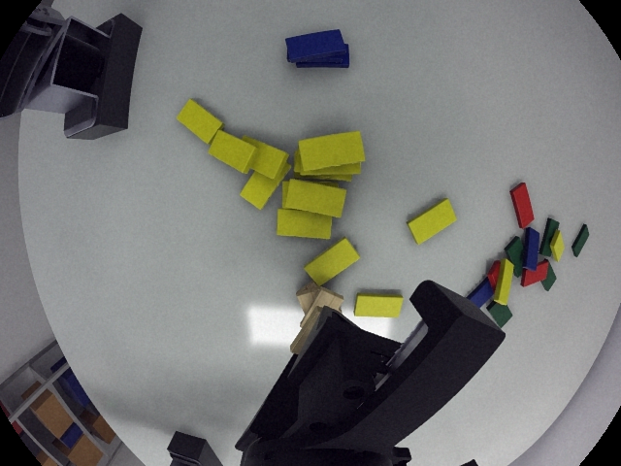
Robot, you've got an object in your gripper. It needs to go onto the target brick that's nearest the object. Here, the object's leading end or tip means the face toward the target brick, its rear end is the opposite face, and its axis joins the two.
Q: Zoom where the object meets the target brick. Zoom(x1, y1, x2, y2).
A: zoom(260, 250, 370, 360)
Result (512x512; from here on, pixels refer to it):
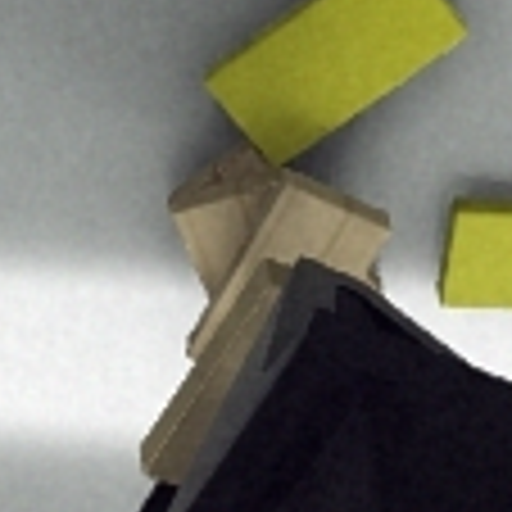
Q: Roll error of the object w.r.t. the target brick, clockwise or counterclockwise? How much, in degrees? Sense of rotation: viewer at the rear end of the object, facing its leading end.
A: Clockwise, 2°
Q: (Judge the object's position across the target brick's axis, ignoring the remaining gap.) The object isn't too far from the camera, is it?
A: No, it isn't.
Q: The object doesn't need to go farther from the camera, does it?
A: Yes, it does.
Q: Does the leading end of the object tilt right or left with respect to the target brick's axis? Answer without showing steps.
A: Left
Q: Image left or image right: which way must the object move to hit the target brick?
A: Image right
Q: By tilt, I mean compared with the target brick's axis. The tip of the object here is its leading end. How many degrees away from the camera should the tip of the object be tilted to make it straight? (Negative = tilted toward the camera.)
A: 6°
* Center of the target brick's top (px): [285, 298]
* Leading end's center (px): [257, 375]
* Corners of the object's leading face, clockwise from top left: [262, 254], [384, 295], [253, 477], [137, 445]
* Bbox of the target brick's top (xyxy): [182, 182, 395, 401]
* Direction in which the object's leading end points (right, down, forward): [-0.14, -0.32, 0.94]
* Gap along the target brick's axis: 30.2 mm
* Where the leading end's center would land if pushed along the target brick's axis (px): [261, 272]
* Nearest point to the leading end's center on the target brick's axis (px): [285, 402]
